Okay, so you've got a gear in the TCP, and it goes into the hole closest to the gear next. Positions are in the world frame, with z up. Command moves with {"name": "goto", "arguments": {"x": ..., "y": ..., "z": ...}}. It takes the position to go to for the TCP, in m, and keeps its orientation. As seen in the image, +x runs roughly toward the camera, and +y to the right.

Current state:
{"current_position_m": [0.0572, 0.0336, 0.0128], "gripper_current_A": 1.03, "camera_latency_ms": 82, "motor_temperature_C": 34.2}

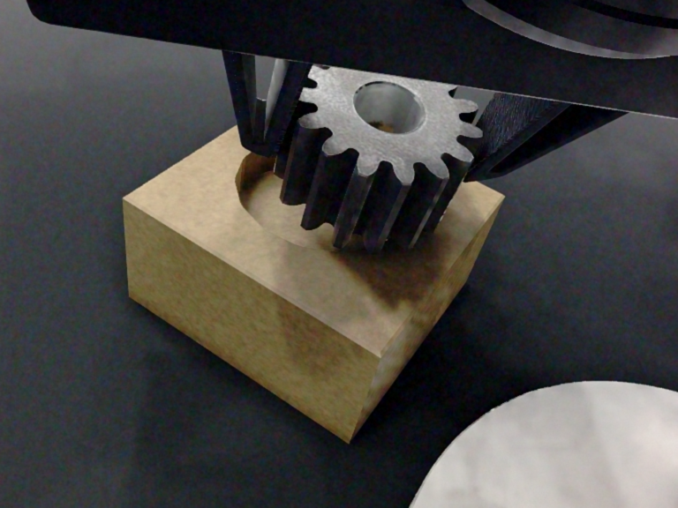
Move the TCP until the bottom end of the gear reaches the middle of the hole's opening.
{"name": "goto", "arguments": {"x": 0.0540, "y": 0.0256, "z": 0.0066}}

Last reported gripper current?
1.03 A
